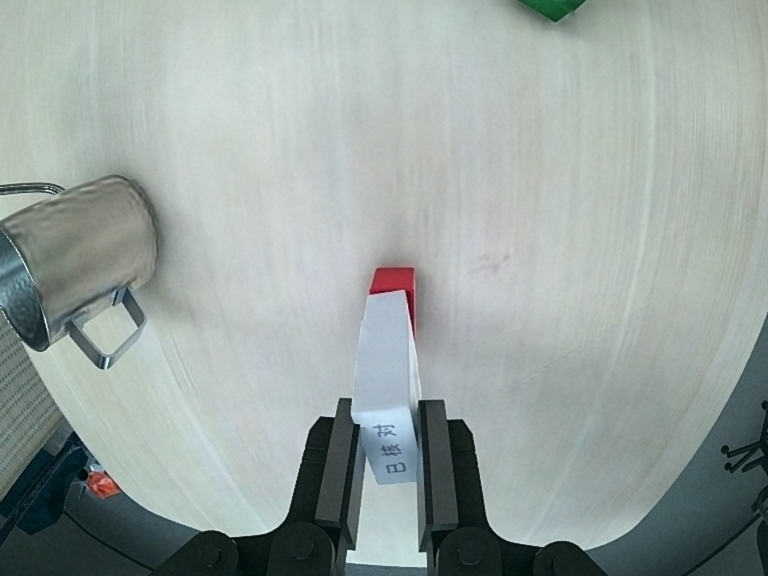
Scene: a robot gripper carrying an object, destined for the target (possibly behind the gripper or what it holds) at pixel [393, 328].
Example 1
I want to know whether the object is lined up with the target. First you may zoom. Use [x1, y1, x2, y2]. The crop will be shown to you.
[240, 250, 500, 510]
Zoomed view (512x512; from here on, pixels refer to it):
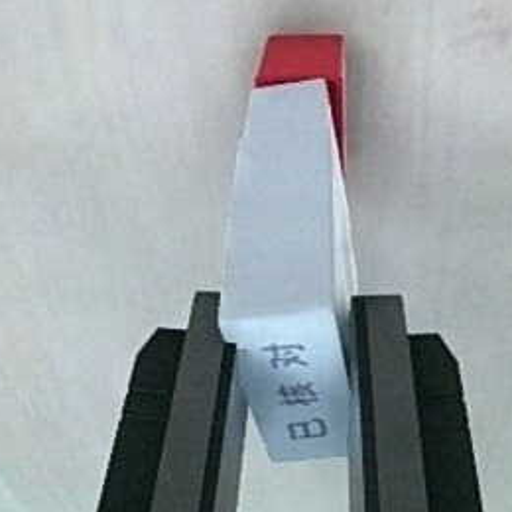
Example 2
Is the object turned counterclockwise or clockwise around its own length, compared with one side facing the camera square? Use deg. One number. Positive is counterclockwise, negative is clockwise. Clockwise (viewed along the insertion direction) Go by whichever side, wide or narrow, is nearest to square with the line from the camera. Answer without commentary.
11
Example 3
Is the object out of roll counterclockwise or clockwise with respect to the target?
Counterclockwise
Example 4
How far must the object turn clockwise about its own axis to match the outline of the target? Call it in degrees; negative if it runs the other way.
8
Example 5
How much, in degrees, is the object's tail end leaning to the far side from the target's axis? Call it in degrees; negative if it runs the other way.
-1
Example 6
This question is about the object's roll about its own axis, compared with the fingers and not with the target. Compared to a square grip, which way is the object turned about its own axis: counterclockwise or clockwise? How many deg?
Counterclockwise, 10°
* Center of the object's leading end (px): [302, 156]
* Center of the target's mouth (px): [301, 154]
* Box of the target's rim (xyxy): [258, 79, 339, 221]
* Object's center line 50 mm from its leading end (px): [299, 335]
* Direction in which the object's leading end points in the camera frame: [0.03, -0.43, 0.90]
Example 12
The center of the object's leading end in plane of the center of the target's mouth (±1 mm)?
Yes
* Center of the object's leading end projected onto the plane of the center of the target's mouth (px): [302, 154]
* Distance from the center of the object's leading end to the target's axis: 0.2 mm
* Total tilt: 4°
